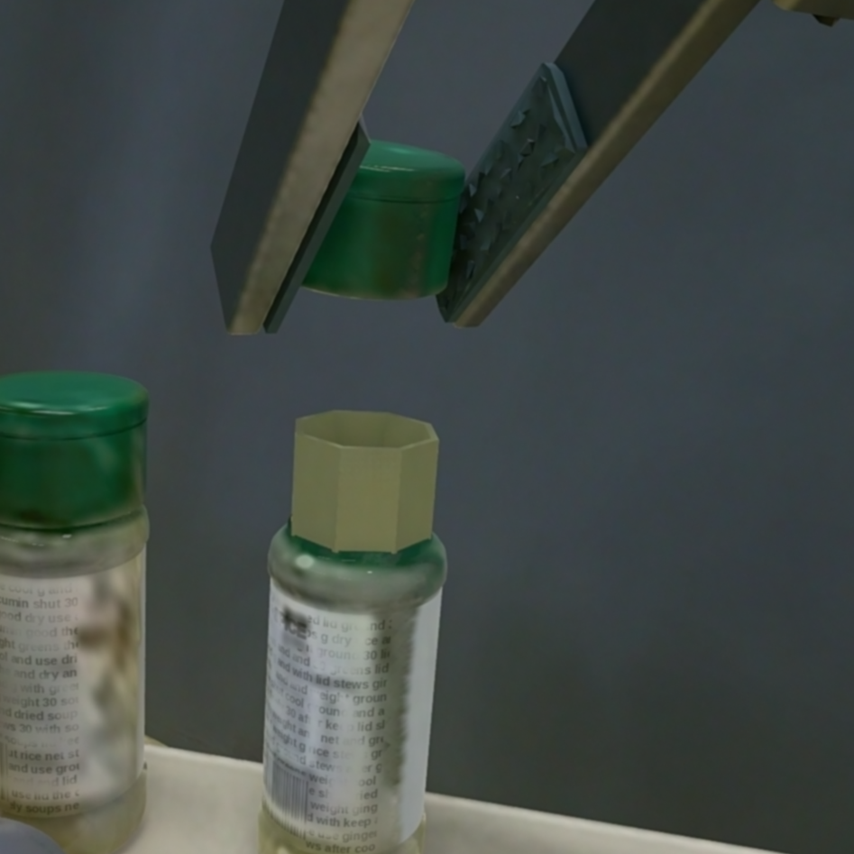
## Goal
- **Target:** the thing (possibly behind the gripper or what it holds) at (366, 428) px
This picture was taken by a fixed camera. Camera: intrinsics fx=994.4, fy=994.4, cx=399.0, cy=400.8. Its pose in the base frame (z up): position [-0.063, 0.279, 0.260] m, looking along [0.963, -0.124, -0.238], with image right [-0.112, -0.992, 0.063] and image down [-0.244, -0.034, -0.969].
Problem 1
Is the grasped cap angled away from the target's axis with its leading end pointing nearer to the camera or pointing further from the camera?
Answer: further
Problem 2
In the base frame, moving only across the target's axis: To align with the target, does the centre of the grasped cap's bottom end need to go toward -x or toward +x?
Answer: -x
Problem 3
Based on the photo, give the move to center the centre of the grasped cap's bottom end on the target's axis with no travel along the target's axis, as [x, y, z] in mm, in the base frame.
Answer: [-3.9, -3.1, 0.0]
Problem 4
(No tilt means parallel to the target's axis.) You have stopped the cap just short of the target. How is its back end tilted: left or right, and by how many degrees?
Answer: Right, 4°
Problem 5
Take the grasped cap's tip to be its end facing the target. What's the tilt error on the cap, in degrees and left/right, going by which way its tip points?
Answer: 4° left
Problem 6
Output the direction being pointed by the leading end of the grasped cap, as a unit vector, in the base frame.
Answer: [0.15, 0.05, -0.99]
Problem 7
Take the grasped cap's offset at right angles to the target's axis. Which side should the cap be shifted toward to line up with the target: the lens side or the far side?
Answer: the lens side
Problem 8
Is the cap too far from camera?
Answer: Yes
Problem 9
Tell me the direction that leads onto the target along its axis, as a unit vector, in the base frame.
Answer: [0.00, 0.00, -1.00]
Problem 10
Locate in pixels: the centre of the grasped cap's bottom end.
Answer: (356, 274)
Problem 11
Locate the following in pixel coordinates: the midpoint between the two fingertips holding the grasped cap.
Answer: (350, 286)
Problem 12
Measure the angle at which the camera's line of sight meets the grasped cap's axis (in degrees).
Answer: 75 deg
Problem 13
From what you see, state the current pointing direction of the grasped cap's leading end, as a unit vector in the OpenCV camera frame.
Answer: [-0.13, 0.92, 0.37]
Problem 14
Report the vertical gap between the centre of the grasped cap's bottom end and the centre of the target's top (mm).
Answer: 29.2 mm
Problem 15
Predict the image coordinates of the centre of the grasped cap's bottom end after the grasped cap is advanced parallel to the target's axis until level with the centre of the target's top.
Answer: (348, 422)
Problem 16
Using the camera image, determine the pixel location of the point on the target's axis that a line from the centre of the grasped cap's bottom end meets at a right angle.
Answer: (374, 277)
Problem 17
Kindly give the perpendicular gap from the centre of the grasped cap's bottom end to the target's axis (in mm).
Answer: 5.0 mm
